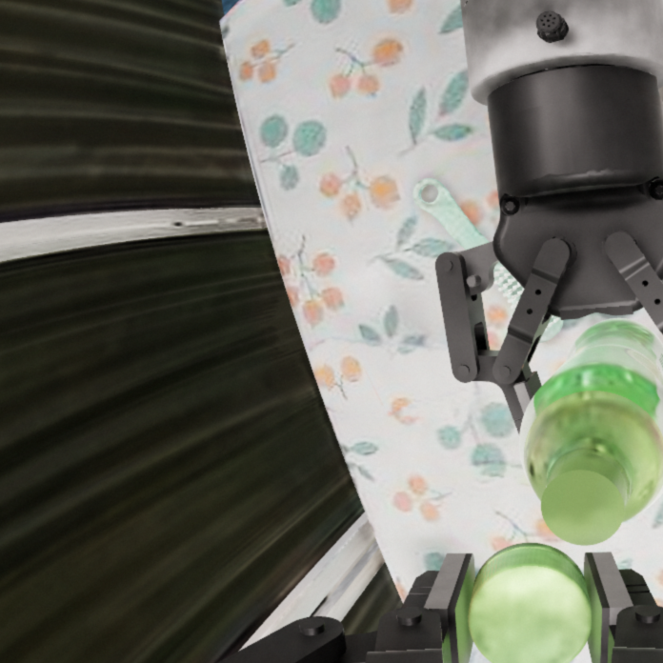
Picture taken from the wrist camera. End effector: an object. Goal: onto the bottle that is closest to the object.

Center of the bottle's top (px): [582, 509]
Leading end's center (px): [530, 596]
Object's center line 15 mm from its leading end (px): [530, 620]
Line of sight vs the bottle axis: 26.9°
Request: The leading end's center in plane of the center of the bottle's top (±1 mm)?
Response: No
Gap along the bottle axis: 32 mm
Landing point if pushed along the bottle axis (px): [550, 539]
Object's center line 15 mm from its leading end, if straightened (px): [517, 631]
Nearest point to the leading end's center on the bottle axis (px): [566, 563]
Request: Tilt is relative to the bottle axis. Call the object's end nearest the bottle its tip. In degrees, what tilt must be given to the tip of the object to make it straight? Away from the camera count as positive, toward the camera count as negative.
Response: -15.4°
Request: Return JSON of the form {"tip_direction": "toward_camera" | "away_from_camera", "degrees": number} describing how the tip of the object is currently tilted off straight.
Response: {"tip_direction": "away_from_camera", "degrees": 15.4}
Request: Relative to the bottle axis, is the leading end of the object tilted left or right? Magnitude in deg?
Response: Left, 7.8°
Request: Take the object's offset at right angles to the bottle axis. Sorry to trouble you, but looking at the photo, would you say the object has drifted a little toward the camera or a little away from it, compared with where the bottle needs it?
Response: away
